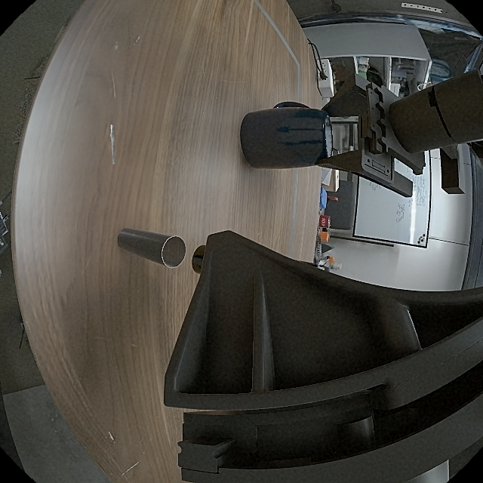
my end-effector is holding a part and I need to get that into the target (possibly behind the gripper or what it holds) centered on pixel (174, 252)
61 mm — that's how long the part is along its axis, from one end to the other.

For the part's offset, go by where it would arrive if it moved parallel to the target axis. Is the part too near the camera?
No

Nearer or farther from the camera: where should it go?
nearer

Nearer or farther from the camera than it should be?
farther
